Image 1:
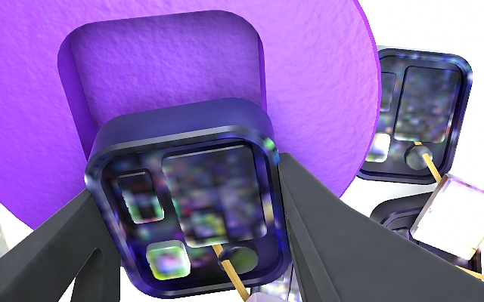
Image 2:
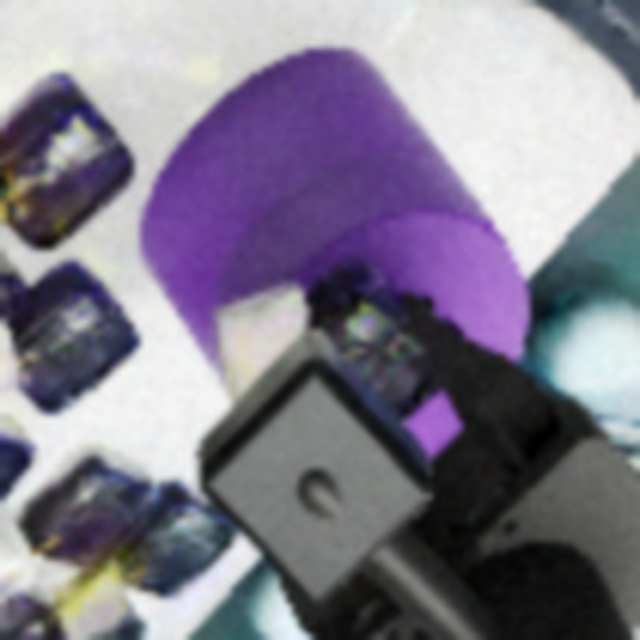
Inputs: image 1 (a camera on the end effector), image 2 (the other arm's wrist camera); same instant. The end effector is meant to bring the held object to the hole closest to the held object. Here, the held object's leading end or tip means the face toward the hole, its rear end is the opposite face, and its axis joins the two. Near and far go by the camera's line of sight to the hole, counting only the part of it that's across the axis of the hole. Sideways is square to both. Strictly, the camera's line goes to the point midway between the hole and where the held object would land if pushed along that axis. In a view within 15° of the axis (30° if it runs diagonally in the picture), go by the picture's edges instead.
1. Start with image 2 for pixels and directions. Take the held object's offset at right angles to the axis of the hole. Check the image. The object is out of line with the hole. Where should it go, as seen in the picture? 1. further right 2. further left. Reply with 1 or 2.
1
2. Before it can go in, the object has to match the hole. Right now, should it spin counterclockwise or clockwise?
clockwise
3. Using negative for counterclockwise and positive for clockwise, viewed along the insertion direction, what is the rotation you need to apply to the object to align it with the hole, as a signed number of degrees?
+4°
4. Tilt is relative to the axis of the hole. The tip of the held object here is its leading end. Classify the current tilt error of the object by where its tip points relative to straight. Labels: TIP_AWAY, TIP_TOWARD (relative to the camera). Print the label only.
TIP_AWAY
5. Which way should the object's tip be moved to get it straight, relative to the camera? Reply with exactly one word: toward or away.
toward
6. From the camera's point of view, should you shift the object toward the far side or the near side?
The far side
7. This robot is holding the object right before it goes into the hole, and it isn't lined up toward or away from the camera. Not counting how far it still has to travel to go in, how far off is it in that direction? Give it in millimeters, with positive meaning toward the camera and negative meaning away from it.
+15.7 mm
